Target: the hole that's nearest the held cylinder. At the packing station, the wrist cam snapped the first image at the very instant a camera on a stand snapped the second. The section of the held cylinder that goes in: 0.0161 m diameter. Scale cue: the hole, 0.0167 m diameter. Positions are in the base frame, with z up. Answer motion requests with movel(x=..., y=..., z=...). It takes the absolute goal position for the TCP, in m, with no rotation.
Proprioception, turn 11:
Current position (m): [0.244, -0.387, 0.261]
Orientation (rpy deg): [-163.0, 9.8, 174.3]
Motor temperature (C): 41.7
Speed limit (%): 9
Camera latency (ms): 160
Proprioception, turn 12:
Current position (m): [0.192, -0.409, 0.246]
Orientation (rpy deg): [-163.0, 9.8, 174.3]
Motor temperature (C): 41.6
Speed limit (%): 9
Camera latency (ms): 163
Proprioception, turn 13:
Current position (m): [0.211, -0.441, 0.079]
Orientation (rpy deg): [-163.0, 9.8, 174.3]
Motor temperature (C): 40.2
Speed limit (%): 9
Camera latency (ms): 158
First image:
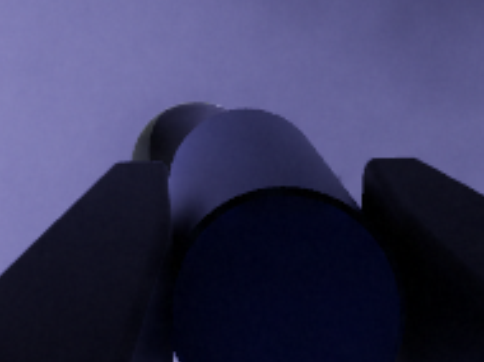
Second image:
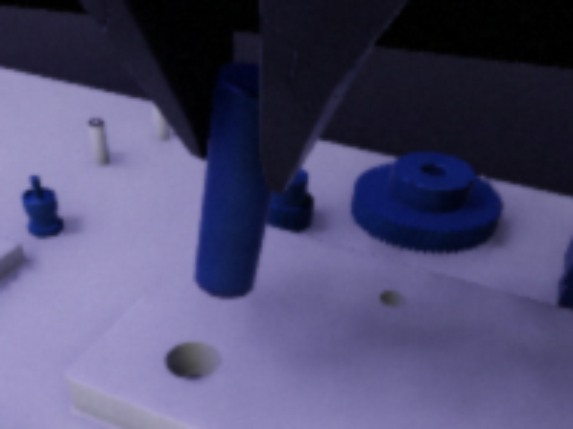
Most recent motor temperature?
40.2 C
